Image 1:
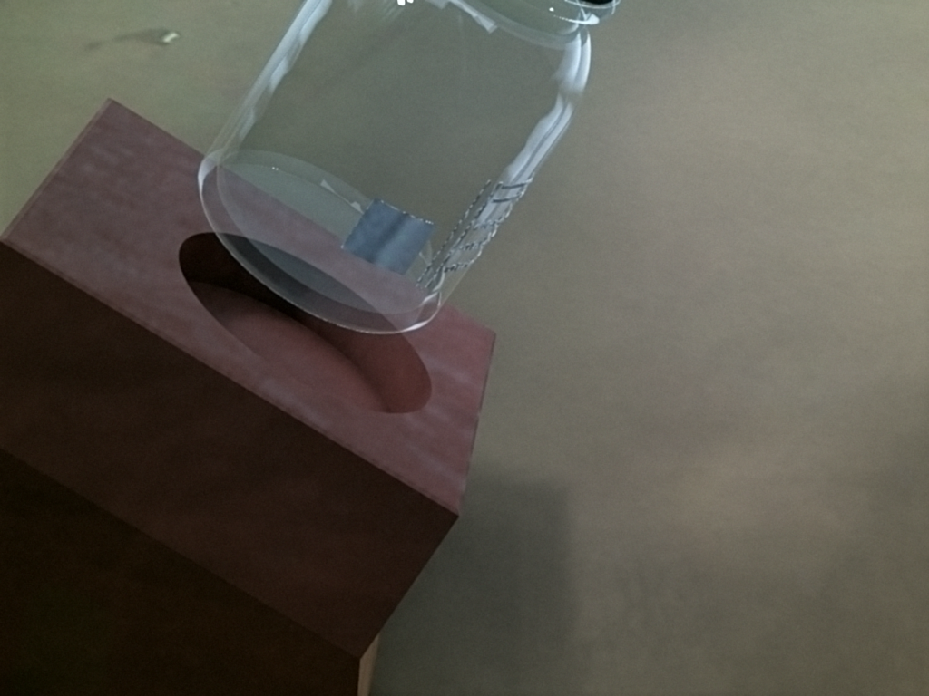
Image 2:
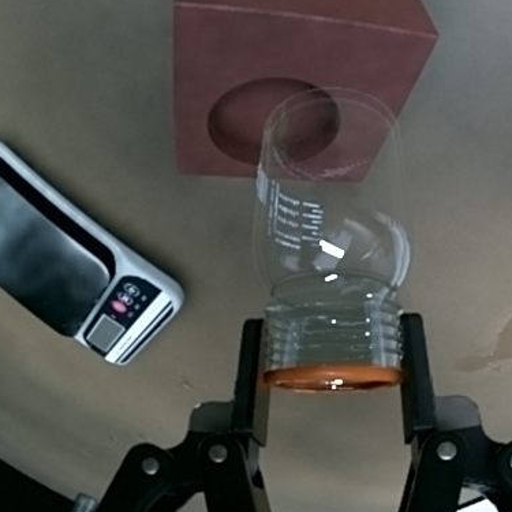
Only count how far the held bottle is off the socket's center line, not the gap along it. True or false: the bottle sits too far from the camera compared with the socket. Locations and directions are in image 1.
True
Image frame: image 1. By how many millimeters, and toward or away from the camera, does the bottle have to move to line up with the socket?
22.7 mm toward the camera.
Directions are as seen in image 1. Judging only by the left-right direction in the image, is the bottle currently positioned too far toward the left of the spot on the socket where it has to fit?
Yes
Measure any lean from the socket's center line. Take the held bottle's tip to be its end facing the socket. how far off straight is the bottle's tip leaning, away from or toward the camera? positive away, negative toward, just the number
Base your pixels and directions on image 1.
+7°
